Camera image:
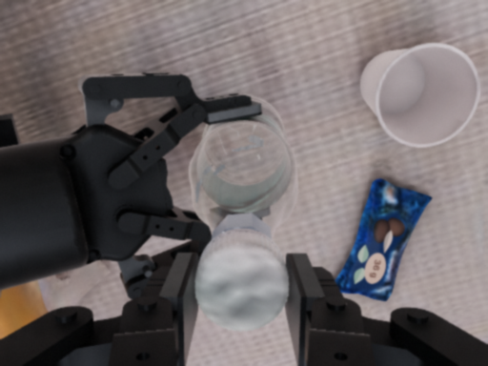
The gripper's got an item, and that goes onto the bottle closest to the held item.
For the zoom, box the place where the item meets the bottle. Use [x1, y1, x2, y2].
[190, 190, 330, 330]
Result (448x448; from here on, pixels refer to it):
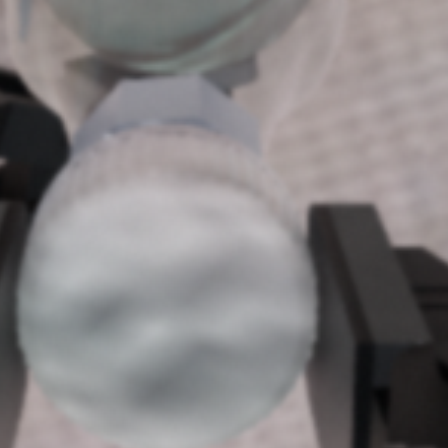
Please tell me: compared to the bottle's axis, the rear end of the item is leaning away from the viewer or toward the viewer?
toward
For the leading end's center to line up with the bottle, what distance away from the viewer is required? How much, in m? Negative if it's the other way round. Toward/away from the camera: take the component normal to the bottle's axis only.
0.0022
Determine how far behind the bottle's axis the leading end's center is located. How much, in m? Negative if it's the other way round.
-0.0022
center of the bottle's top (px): (167, 209)
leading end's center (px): (167, 255)
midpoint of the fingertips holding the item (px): (166, 310)
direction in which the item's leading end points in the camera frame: [0.00, -0.19, 0.98]
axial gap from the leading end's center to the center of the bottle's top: 0.0150 m
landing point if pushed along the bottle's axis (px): (169, 193)
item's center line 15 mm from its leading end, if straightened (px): (165, 329)
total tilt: 8°
